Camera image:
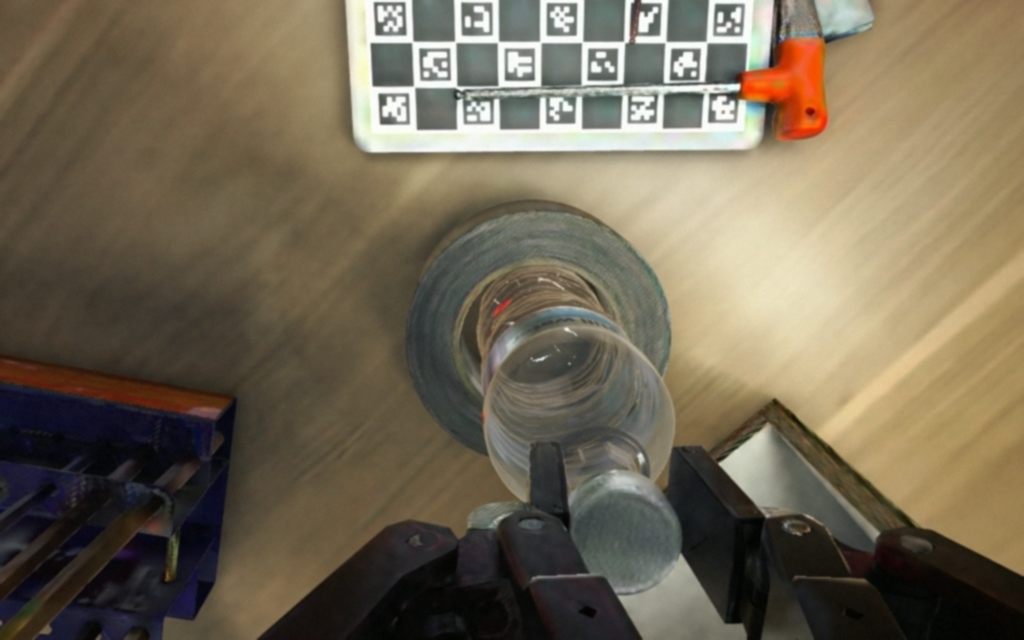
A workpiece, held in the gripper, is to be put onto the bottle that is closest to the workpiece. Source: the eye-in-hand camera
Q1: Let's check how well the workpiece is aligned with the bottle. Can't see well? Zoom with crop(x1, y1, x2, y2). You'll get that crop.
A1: crop(460, 320, 750, 610)
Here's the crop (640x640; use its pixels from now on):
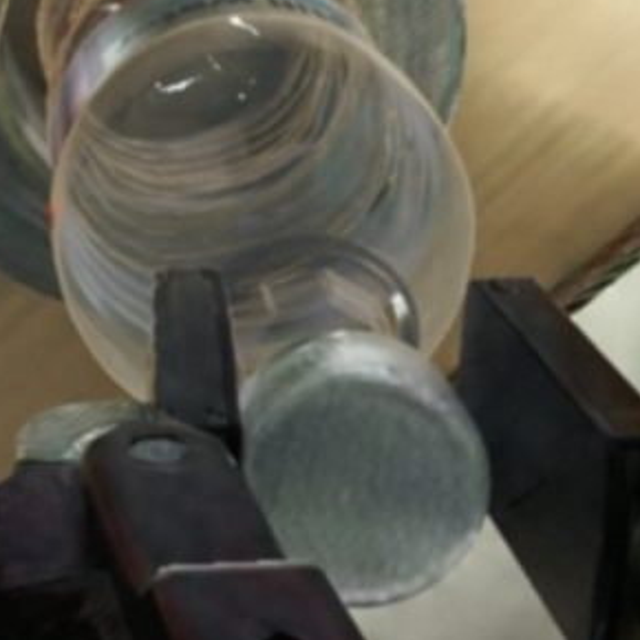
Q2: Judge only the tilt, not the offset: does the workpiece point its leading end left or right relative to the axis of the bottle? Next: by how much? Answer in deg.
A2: 1° left
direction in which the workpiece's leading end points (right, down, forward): [-0.05, -0.22, 0.97]
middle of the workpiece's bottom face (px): (345, 445)
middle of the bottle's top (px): (315, 373)
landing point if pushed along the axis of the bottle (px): (303, 329)
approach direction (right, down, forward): [-0.05, -0.26, 0.97]
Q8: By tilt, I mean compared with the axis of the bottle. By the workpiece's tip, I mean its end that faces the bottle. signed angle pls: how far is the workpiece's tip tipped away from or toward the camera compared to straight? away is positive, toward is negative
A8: +2°
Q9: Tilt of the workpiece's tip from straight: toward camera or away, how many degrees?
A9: Away, 2°
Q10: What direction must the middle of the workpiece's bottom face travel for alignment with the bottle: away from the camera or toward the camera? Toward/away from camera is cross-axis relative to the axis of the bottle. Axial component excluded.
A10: away
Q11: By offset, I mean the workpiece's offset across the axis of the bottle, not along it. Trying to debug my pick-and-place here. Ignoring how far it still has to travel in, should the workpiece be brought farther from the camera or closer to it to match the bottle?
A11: Farther
